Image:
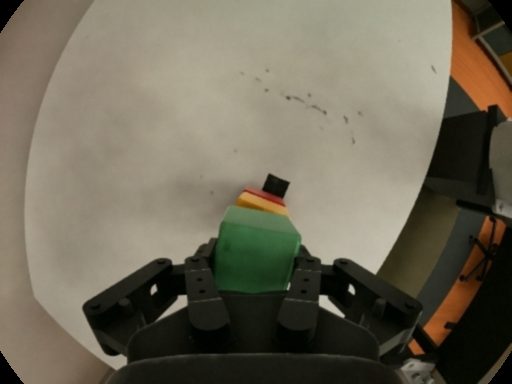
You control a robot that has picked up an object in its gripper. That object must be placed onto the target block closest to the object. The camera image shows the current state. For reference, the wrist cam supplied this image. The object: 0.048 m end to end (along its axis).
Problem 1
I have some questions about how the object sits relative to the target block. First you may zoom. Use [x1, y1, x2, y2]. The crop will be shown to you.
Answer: [190, 180, 310, 300]
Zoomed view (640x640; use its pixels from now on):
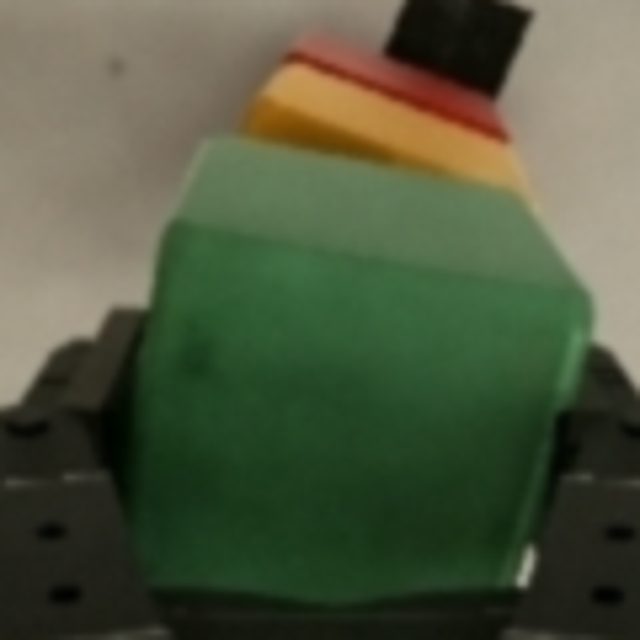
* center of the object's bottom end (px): (336, 310)
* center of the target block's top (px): (343, 291)
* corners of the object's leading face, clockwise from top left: (207, 129), (524, 188), (453, 469), (158, 420)
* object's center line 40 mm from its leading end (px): (342, 434)
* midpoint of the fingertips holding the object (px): (332, 386)
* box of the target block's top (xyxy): [156, 98, 541, 464]
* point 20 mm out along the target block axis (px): (335, 338)
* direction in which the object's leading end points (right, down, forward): [-0.03, -0.15, 0.99]
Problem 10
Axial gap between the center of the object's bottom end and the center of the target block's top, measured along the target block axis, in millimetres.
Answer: Hard to tell from this far: probably 0 to 12 mm. A closer look would help.
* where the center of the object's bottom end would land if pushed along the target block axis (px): (339, 294)
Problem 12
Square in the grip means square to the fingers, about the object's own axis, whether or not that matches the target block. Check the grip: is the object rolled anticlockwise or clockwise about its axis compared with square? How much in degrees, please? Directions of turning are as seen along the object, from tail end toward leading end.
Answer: clockwise, 11°
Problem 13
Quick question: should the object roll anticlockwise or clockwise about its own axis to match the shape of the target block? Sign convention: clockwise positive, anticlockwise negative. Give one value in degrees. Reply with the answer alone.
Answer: 10
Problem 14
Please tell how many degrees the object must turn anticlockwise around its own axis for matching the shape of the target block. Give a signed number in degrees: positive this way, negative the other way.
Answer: -10
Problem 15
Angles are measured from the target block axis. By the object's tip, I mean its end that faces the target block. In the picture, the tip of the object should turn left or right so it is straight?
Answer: right
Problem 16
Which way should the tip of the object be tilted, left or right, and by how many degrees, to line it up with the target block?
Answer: Right, 5 degrees
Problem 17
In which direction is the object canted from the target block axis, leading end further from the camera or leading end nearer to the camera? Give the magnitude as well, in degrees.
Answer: 0°
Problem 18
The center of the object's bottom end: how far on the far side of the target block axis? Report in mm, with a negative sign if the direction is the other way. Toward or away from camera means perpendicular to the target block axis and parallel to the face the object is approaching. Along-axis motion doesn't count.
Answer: 0.6
